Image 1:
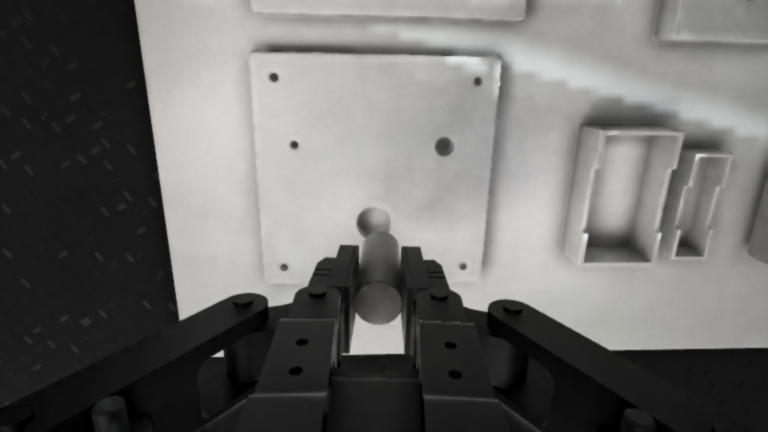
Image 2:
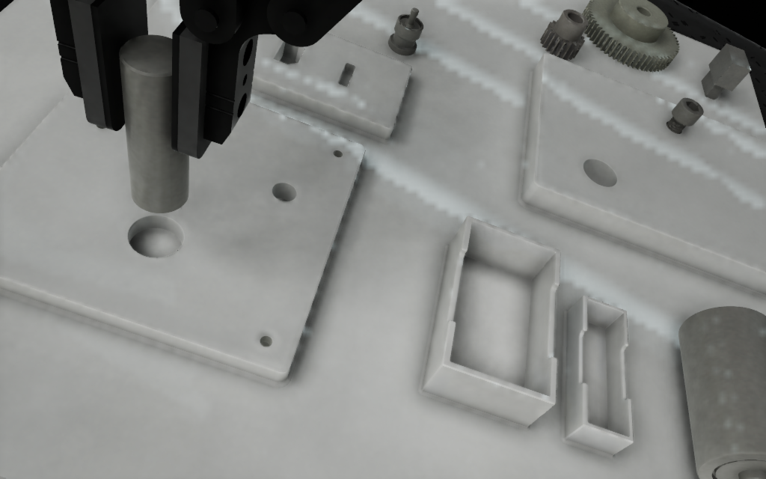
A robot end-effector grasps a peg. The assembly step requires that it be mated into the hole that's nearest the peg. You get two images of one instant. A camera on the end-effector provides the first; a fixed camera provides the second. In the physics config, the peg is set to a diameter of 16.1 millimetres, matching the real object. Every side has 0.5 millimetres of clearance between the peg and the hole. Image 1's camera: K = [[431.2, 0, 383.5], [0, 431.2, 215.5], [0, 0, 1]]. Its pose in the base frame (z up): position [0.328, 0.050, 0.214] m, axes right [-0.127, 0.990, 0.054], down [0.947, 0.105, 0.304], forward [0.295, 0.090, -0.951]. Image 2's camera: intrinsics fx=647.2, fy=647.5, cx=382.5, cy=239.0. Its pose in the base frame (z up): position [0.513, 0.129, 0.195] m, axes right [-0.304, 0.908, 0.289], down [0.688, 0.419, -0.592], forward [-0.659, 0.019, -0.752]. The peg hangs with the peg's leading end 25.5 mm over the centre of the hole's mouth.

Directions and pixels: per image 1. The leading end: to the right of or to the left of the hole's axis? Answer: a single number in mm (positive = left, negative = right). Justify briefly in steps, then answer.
Leading end at [380, 248], hole at [374, 223]
Gap along the axis ≈ 25.5 mm
Pushed straight in, it lands at [378, 228]
Its miss has a component of 3.1 px right
Scale that way ≈ 2.04 px/mm
Offset = 3.1 / 2.04 = 1.5 mm
Answer: -1.5
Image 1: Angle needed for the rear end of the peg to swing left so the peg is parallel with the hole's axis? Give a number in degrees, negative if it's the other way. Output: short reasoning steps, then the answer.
Leading end at [380, 248]
30 mm back along its center line: [379, 277]
If it were straight, that would be at [384, 278]
The difference has a component of 4.9 px left
At about 2.72 px/mm, that's 4.9 / 2.72 = 1.8 mm
Its rear end leans asin(1.8 / 30) = 3° that way, so its leading end points right
Answer: -3
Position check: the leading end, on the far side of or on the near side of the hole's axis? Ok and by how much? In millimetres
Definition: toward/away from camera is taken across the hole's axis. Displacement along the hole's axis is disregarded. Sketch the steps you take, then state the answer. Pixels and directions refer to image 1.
Image 1: leading end at [380, 248], hole at [374, 223]
Image 2: leading end at [160, 193], hole at [156, 235]
Let g be the gap along the axis, d the offset away from image 1's camera, and s the offset to the right in image 1
s ≈ 1.5 mm
In image 1 it looks 11.1 mm out along the axis: 0.32 g + 0.95 d - 0.01 s = 11.1
In image 2 it looks 12.5 mm out along the axis: 0.6 g - 0.77 d - 0.21 s = 12.5
Solving: g = 25.4 mm, d = 3.1 mm
Answer: 3.1 mm to the far side
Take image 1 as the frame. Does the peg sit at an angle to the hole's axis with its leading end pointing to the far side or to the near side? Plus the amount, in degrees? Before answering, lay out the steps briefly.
If it were straight, the peg would be seen about 22° from end-on
It's seen about 21° from end-on
Its rear end leans 22 - 21 = 1° to the near side, so its leading end points to the far side
Answer: 1° to the far side
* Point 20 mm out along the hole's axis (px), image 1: [375, 237]
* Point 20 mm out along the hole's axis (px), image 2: [157, 196]
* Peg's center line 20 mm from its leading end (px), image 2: [158, 144]
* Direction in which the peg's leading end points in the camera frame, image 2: [-0.23, 0.62, 0.75]
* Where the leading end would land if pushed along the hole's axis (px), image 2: [158, 244]
